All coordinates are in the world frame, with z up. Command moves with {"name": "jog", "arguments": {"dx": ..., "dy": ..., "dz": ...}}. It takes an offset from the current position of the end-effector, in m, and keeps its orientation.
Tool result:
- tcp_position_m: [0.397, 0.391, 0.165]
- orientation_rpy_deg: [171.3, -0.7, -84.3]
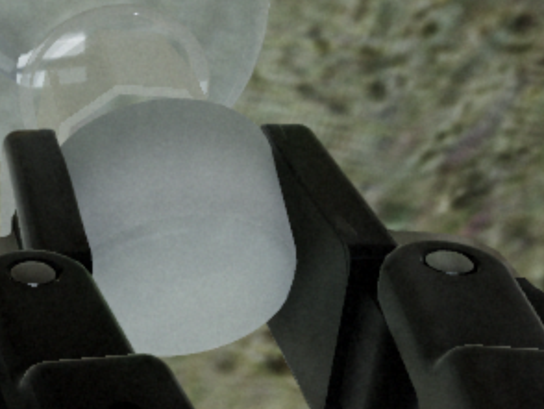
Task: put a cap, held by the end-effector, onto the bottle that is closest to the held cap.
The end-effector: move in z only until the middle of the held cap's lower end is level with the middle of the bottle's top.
{"name": "jog", "arguments": {"dx": 0.000, "dy": 0.000, "dz": -0.010}}
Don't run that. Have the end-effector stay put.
{"name": "jog", "arguments": {"dx": 0.000, "dy": 0.000, "dz": 0.000}}
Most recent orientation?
[171.3, -0.7, -84.3]
